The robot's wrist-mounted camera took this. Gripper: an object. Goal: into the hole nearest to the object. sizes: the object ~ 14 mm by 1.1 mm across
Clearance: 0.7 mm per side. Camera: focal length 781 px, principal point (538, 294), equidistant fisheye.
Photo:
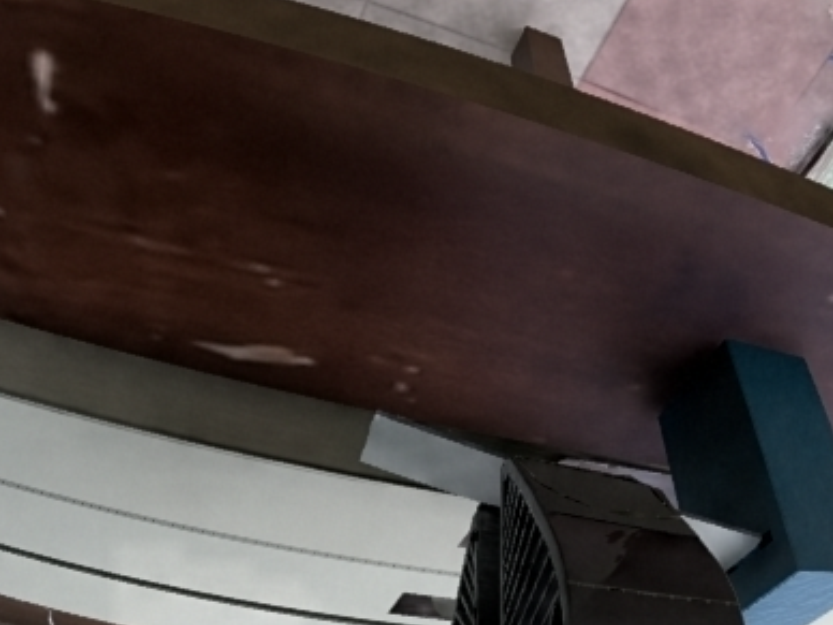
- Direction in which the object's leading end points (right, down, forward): [0.92, 0.35, 0.16]
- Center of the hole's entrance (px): (748, 553)
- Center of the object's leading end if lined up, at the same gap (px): (738, 552)

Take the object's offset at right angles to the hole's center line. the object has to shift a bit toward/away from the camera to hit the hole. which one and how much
away, 2 mm

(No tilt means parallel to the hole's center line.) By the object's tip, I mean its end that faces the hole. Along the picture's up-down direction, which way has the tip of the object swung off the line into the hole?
Downward

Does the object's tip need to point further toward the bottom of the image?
No
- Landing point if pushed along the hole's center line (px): (753, 555)
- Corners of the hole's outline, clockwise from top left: (724, 565), (769, 529), (772, 540), (727, 575)
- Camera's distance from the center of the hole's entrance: 16.0 cm
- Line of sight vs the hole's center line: 51 degrees
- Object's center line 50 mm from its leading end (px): (503, 483)

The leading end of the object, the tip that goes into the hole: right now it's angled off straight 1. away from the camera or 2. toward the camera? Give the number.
2

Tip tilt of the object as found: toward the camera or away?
As found, the tip is tilted 9° toward the camera.
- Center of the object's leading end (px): (743, 555)
